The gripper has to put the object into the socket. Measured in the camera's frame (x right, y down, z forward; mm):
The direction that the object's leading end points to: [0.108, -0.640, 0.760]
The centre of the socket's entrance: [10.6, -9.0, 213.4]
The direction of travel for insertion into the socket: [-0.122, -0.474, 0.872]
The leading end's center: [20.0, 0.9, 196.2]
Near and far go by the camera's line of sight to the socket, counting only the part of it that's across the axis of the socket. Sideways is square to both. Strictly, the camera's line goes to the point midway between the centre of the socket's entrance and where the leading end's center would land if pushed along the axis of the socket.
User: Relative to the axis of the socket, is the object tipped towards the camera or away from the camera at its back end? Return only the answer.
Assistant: away
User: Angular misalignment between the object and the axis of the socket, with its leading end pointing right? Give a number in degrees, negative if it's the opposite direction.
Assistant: +16
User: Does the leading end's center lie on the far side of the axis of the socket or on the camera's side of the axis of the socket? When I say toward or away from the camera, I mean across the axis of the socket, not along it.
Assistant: far side
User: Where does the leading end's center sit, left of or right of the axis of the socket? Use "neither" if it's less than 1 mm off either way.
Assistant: right
